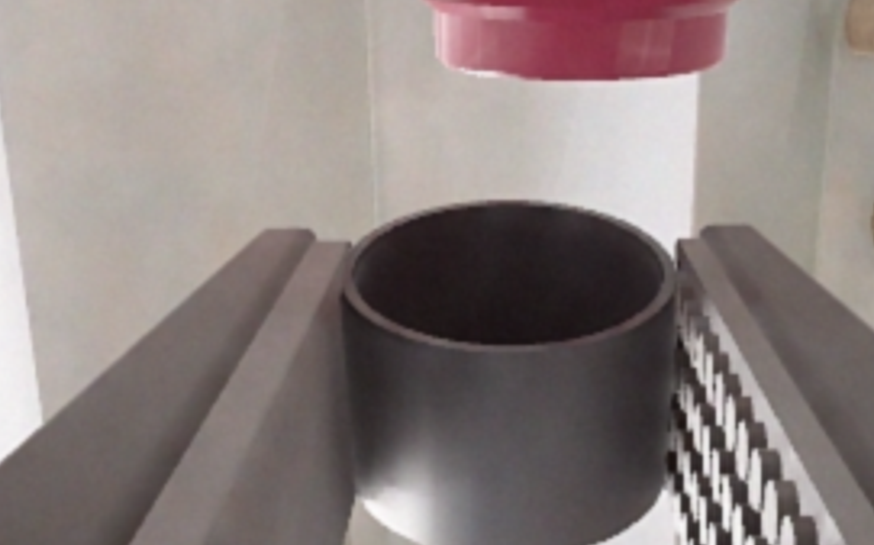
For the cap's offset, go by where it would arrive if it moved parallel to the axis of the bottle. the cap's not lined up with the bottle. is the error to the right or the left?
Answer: to the left

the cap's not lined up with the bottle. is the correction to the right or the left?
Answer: to the right

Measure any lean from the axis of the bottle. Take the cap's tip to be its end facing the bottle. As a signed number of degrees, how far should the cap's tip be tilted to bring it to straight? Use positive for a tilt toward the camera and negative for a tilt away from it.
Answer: -11°

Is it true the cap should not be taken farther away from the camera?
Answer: No
